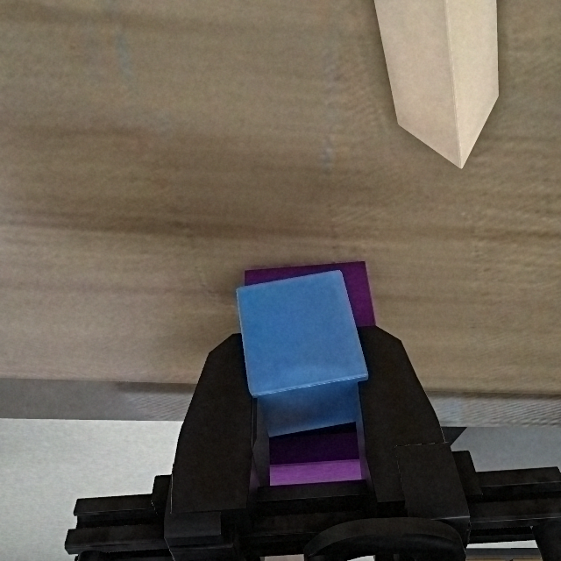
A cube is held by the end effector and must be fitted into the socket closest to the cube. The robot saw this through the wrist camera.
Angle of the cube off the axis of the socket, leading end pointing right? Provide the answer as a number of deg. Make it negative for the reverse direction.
1
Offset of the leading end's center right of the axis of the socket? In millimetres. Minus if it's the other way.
-2.8
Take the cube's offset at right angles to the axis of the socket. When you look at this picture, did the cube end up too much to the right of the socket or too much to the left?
left
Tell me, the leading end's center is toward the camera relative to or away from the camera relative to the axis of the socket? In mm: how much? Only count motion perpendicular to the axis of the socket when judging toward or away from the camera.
Toward, 3.6 mm
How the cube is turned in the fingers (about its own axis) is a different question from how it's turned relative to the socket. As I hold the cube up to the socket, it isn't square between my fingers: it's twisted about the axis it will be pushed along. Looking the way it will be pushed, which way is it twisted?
Counterclockwise
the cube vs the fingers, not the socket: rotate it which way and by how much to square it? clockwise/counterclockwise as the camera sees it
clockwise, 6°
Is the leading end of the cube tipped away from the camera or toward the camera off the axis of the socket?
Away
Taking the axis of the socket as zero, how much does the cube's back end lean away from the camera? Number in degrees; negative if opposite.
-4
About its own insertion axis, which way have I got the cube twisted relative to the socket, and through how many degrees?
Counterclockwise, through 6 degrees.
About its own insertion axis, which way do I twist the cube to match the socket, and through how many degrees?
Clockwise, through 6 degrees.
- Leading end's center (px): [304, 378]
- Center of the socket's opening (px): [314, 385]
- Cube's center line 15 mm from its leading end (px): [301, 353]
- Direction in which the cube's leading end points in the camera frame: [0.09, 0.56, 0.82]
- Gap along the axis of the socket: 11.6 mm
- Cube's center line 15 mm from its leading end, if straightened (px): [302, 350]
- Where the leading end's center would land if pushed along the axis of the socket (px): [306, 397]
